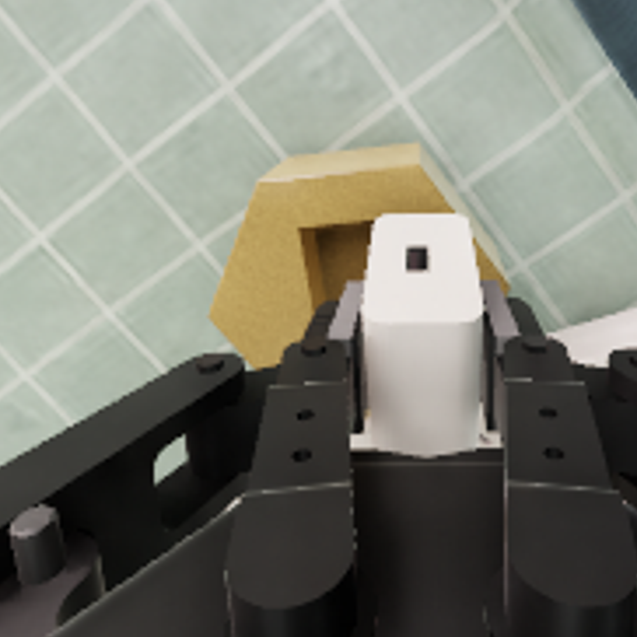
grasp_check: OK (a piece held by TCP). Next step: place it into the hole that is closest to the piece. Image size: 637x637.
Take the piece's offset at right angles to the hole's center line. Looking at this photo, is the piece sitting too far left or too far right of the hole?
It's sitting too far right.
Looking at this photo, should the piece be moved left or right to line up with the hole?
It should be moved left.
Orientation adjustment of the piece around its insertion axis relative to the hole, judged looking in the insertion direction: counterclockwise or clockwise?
counterclockwise
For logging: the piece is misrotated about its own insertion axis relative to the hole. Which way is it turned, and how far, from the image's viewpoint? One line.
clockwise 5 degrees
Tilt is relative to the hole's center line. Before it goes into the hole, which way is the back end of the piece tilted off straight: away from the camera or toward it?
The back end is tilted 11° away from the camera.
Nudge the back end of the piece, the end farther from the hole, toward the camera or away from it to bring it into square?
Toward the camera
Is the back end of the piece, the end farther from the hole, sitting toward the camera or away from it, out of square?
Away from it
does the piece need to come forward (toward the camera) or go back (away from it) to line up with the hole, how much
back, 10.5 mm
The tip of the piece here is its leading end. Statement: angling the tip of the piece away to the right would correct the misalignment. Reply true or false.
true
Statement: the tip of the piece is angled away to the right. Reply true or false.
false
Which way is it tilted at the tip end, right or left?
left
